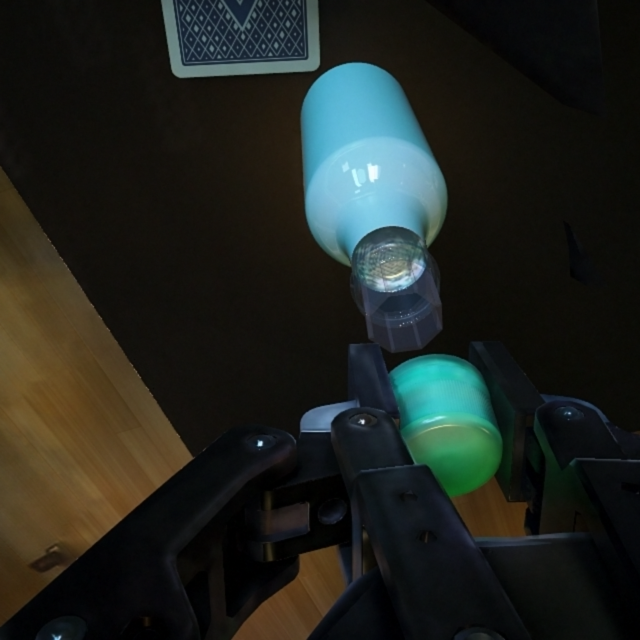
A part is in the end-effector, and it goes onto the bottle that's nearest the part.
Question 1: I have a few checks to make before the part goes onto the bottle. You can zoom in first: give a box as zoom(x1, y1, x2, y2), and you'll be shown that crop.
zoom(270, 250, 520, 500)
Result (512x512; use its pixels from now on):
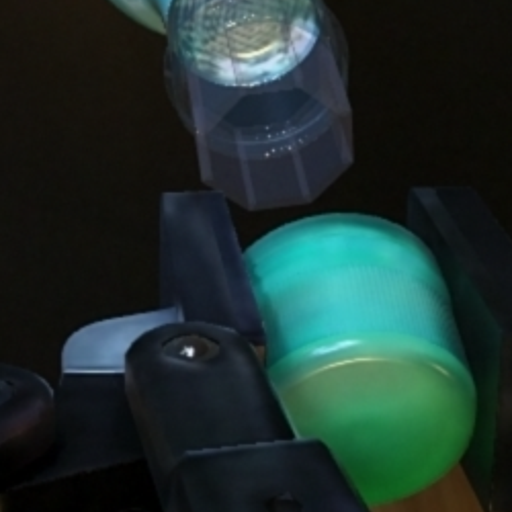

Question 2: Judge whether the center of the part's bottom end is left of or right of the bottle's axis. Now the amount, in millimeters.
Right, 1.8 mm

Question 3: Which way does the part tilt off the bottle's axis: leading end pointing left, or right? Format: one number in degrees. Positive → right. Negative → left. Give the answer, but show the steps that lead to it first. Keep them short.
Leading end at [330, 300]
20 mm back along its center line: [361, 430]
If it were straight, that would be at [363, 431]
The difference has a component of 2.6 px left
At about 9.9 px/mm, that's 2.6 / 9.9 = 0.3 mm
Its back end leans asin(0.3 / 20) = 1° that way, so its leading end points right
=> +1

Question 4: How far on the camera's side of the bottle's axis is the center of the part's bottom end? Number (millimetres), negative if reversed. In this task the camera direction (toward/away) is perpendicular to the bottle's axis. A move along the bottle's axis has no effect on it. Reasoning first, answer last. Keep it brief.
Leading end at [330, 300], bottle at [275, 146]
Gap along the axis ≈ 24.1 mm
Pushed straight on, it lands at [297, 175]
Its miss has a component of 33.0 px farther from the camera
Scale that way ≈ 6.34 px/mm
Offset = 33.0 / 6.34 = 5.2 mm
=> -5.2
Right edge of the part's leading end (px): [442, 275]
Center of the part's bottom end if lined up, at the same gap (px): [305, 271]
